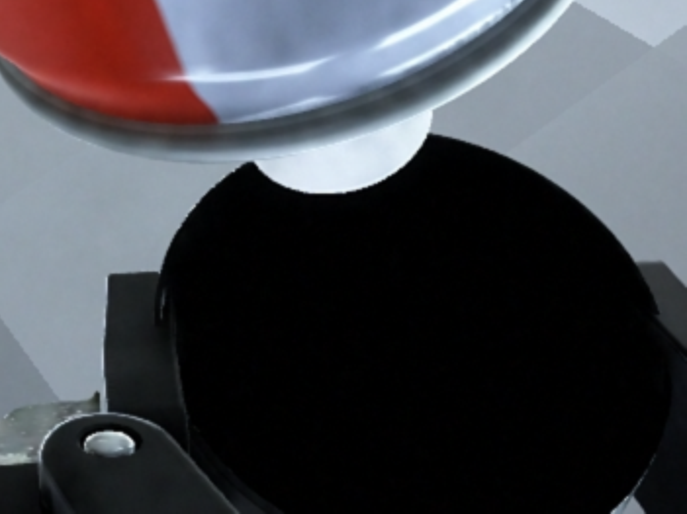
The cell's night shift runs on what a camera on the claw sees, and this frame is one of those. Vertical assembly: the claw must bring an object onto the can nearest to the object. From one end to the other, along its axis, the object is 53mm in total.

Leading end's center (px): [406, 320]
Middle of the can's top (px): [340, 127]
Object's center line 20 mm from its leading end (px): [383, 415]
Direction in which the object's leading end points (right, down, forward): [-0.05, -0.69, -0.73]
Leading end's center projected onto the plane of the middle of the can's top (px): [344, 115]
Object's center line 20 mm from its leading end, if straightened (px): [438, 425]
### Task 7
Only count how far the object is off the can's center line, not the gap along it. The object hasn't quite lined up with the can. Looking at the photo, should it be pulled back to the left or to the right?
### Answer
It should be pulled back to the left.
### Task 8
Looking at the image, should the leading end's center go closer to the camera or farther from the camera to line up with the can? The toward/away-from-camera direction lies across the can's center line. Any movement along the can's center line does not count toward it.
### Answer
Closer
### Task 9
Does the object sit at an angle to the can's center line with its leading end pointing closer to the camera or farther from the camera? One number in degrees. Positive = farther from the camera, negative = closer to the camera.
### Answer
-7
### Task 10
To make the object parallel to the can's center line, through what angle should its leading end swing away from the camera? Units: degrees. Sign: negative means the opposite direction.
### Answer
7
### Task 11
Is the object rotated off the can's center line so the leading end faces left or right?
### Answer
Right
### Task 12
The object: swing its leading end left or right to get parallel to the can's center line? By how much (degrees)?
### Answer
16 deg left
